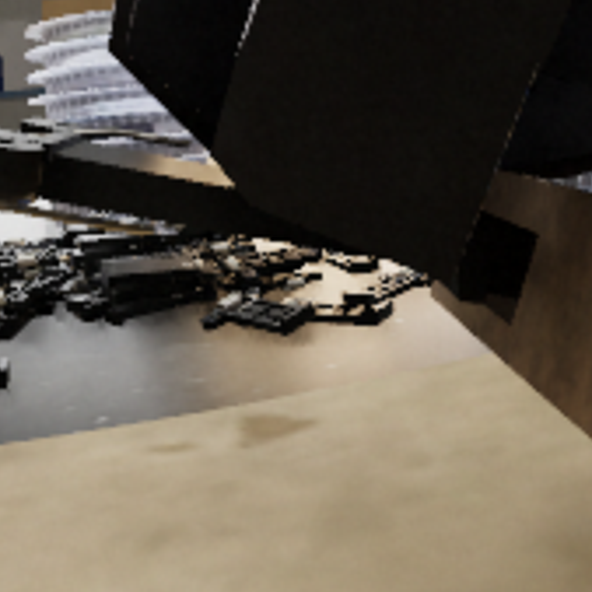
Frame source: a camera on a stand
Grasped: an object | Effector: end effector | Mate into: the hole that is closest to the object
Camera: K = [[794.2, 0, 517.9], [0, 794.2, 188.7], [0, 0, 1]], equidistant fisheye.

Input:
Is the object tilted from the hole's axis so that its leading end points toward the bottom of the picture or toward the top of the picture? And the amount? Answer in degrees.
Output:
up, 5 degrees
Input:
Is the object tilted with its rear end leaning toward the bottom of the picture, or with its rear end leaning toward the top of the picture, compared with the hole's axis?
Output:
down
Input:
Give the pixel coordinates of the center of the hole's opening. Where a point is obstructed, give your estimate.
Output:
(494, 262)
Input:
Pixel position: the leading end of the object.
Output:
(470, 253)
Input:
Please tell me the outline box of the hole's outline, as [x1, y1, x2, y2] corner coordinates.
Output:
[458, 209, 539, 326]
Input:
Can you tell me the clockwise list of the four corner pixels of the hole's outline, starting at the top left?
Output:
(480, 209), (539, 234), (511, 326), (458, 285)
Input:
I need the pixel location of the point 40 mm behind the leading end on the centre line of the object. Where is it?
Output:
(72, 183)
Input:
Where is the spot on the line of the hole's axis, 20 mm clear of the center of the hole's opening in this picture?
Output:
(306, 212)
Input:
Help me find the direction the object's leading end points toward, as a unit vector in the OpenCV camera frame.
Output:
[0.91, 0.18, 0.37]
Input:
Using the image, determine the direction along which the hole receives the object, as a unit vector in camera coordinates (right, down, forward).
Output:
[0.89, 0.27, 0.38]
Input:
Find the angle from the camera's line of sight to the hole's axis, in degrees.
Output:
68 degrees
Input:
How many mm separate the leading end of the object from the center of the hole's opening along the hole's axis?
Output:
2.7 mm
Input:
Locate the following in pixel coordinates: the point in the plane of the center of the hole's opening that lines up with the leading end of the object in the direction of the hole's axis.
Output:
(494, 260)
